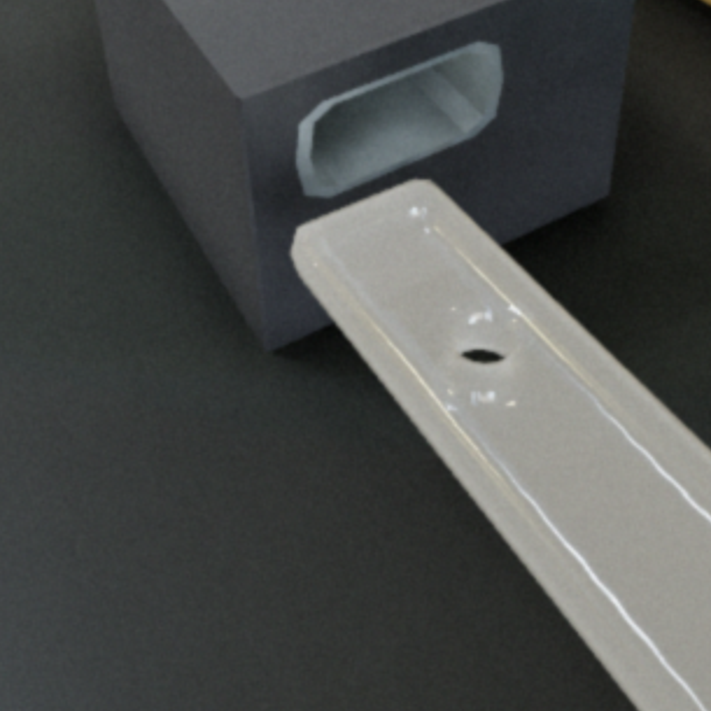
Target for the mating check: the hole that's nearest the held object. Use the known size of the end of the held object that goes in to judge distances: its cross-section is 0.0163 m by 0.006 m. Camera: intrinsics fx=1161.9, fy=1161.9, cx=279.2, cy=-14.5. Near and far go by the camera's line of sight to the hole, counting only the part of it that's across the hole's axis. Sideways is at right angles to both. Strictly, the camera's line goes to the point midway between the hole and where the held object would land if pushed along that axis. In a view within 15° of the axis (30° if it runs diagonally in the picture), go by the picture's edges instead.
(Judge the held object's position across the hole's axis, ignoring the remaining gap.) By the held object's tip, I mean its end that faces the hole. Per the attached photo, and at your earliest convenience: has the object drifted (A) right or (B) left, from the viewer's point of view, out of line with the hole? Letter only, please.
B
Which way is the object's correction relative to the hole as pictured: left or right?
Right
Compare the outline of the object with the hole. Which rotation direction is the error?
Clockwise
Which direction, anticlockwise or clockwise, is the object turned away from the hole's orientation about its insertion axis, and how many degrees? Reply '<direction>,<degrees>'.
clockwise,3
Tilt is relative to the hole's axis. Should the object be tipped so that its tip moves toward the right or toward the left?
Its tip should move toward the right.
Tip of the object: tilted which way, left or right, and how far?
3° to the left
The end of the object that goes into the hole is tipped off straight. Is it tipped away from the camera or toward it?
away
